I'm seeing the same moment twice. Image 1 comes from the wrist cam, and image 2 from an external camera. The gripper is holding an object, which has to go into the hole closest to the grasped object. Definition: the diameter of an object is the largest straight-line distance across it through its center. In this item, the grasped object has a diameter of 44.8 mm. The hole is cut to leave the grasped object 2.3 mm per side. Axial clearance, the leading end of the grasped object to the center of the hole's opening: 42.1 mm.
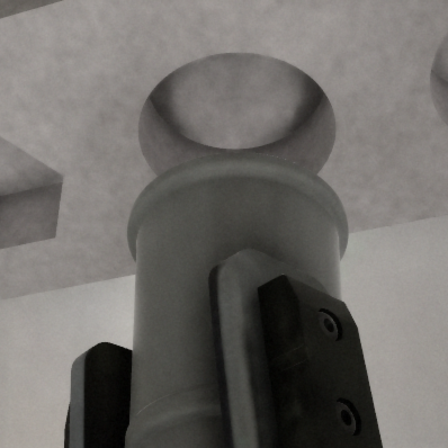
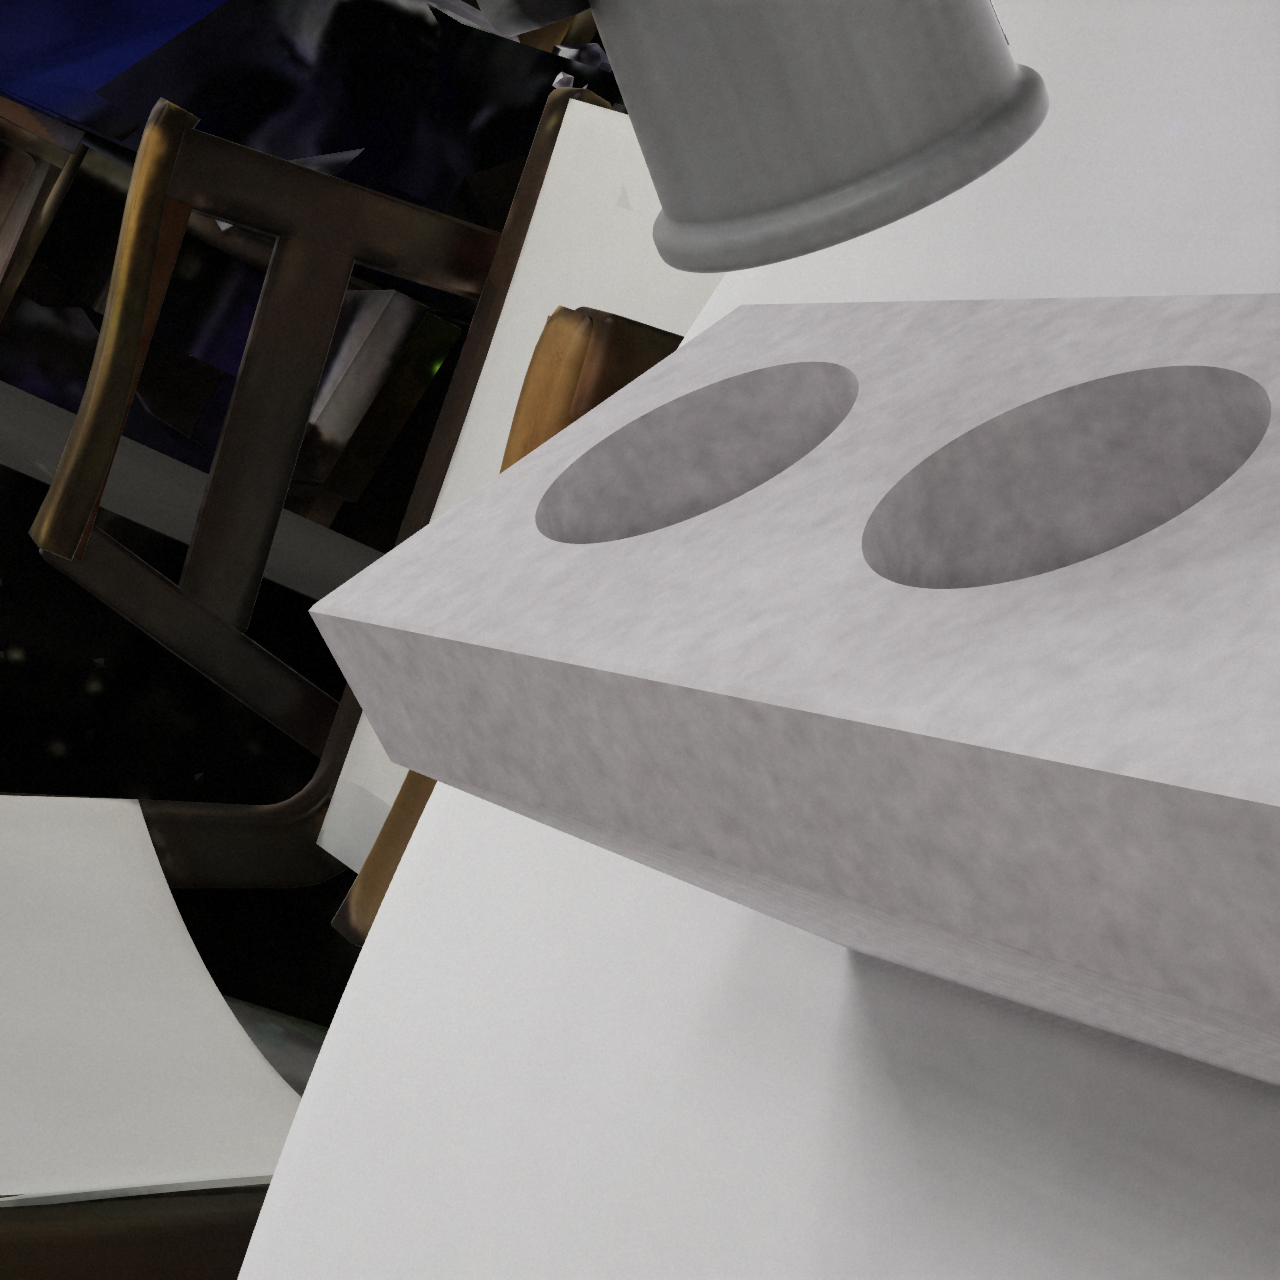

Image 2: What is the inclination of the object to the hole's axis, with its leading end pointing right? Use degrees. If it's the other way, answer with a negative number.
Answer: -1
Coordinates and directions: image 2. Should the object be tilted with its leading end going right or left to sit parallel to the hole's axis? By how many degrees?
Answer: 1° right
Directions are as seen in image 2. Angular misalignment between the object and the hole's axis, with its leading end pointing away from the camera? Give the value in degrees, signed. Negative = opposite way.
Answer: 0
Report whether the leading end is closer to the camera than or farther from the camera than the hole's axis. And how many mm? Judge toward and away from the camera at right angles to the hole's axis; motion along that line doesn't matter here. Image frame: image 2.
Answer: 3.9 mm closer
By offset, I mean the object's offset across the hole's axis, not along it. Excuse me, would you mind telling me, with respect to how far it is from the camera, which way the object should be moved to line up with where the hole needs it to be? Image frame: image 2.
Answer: Farther from the camera
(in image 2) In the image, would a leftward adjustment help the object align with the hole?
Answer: No
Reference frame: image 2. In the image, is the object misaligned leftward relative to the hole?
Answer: Yes
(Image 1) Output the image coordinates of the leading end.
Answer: (237, 229)
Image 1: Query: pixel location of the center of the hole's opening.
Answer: (236, 136)
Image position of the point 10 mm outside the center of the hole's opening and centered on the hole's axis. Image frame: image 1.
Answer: (236, 162)
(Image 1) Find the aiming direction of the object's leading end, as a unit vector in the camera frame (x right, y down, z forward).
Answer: [0.04, -0.72, 0.69]
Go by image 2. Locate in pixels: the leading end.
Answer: (855, 184)
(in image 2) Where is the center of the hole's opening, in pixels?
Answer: (1060, 472)
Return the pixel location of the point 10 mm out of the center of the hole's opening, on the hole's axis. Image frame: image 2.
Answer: (1031, 397)
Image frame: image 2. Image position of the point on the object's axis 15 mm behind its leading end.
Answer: (804, 56)
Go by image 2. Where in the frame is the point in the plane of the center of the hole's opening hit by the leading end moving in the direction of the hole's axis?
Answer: (991, 514)
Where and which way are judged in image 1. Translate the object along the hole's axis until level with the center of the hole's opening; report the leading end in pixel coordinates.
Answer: (235, 104)
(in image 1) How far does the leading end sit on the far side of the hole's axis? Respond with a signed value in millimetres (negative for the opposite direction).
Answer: -9.9
